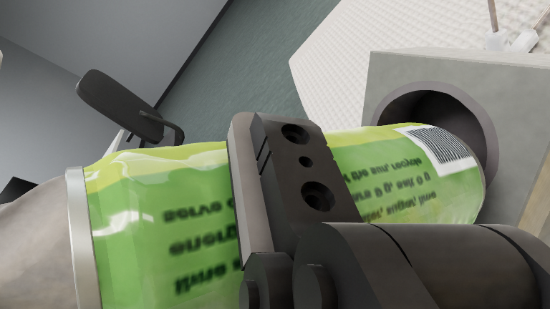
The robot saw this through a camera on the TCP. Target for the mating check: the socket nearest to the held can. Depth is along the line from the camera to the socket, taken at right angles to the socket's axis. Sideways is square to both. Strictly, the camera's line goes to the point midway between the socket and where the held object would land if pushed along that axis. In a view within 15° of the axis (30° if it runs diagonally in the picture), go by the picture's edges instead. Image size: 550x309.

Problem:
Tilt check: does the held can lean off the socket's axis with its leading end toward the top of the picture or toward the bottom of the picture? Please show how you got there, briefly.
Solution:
Leading end at (424, 180)
50 mm back along its center line: (354, 200)
If it were straight, that would be at (354, 214)
The difference has a component of 13.2 px toward the top of the picture
At about 2.62 px/mm, that's 13.2 / 2.62 = 5.0 mm
Its rear end leans asin(5.0 / 50) = 6° that way, so its leading end points toward the bottom of the picture
Final answer: down
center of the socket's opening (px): (421, 147)
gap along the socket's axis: 9.9 mm
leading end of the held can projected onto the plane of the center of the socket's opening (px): (435, 174)
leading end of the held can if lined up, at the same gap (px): (410, 151)
